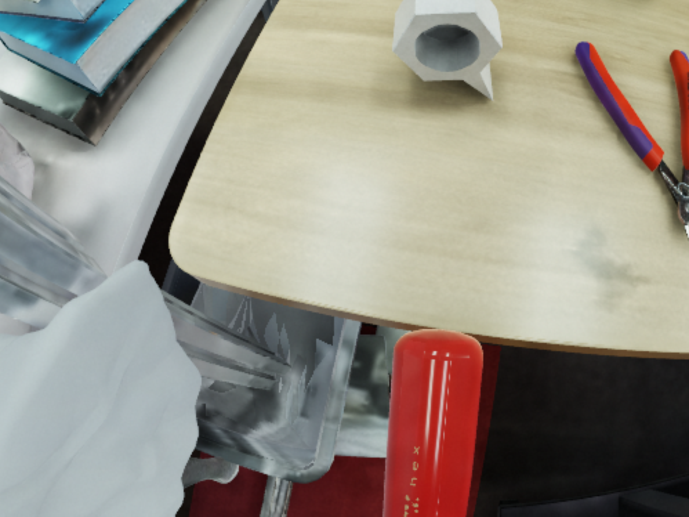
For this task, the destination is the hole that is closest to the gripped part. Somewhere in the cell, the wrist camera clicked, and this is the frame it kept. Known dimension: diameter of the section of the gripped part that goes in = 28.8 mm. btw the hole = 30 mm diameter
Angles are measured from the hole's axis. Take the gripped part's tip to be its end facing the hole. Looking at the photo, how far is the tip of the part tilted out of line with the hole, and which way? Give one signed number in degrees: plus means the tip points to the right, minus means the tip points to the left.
3°

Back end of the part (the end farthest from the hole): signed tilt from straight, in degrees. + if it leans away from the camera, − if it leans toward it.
15°

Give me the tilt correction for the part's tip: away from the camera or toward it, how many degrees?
Away from the camera, 15°

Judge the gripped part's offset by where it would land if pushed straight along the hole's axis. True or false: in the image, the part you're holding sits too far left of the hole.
True

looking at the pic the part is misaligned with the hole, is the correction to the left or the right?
to the right
